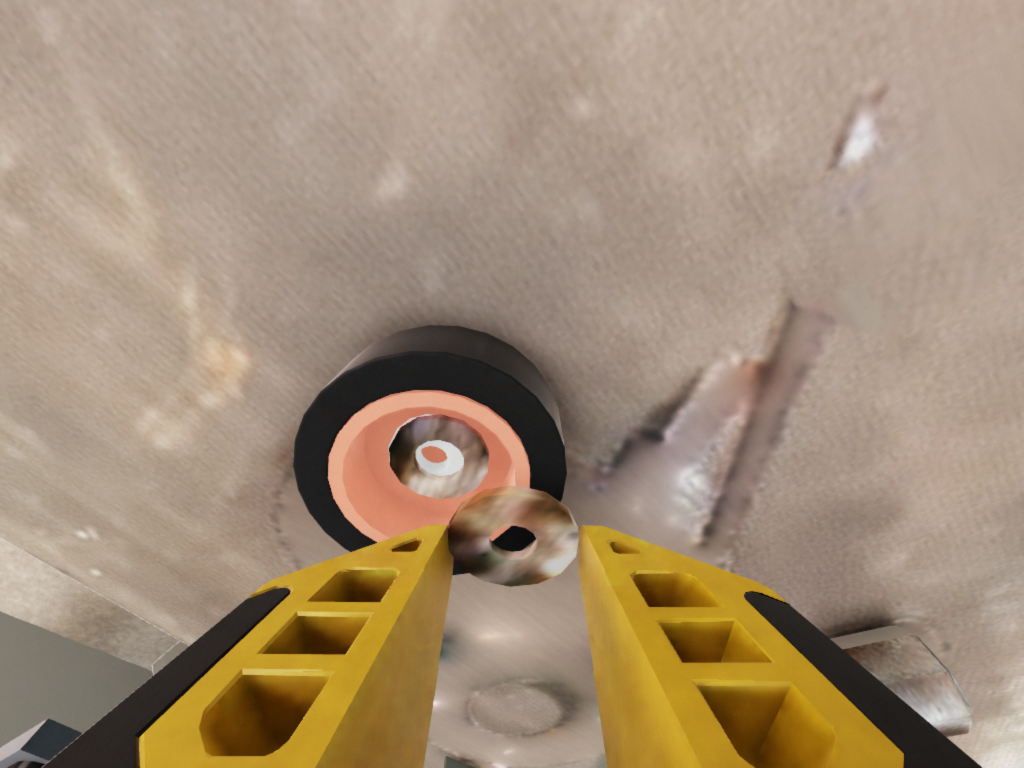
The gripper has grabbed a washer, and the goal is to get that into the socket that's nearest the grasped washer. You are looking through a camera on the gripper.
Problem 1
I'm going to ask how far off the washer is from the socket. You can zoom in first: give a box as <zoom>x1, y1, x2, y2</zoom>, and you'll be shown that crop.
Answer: <zoom>300, 150, 870, 720</zoom>
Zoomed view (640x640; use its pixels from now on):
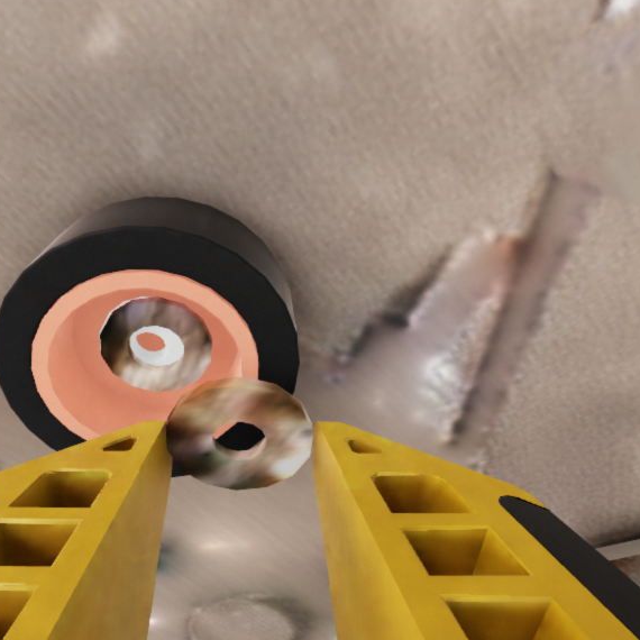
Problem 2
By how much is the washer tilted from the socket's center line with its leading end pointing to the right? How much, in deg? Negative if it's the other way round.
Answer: -1
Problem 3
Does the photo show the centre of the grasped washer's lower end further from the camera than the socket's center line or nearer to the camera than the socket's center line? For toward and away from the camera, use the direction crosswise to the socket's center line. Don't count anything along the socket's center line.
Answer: Further
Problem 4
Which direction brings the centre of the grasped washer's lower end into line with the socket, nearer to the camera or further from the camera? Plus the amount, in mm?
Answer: Nearer, 2 mm
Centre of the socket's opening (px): (144, 375)
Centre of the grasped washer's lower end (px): (239, 432)
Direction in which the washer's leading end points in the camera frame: [0.01, -0.44, 0.90]
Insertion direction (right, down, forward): [0.02, -0.44, 0.90]
